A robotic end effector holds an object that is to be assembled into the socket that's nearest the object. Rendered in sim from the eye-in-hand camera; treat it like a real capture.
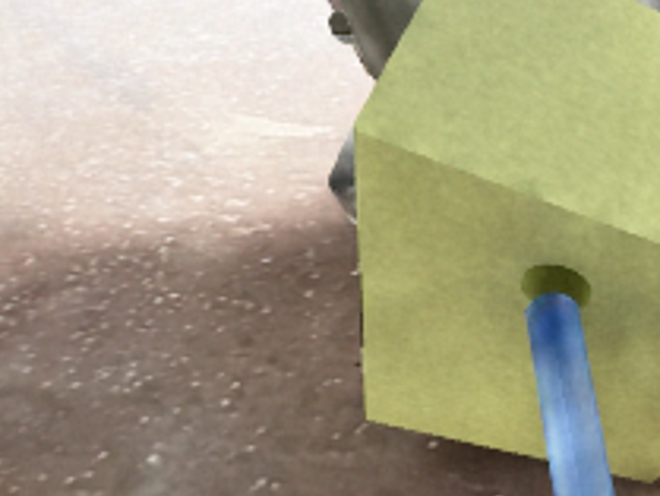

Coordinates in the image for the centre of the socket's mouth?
(556,289)
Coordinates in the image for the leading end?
(550,301)
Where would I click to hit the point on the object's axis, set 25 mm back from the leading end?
(579,466)
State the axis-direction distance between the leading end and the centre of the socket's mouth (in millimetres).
4.7 mm
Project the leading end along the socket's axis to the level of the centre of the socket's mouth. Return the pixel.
(555,277)
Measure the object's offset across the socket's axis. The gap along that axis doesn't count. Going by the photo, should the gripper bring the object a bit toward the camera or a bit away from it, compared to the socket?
A bit away from the camera, 2.6 mm.
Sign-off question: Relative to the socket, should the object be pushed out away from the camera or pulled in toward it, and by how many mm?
Out away from the camera, 2.6 mm
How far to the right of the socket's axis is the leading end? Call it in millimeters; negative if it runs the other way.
-0.5
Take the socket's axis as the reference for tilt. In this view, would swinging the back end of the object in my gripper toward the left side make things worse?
No
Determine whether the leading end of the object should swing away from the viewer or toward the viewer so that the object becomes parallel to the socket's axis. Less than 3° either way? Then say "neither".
away
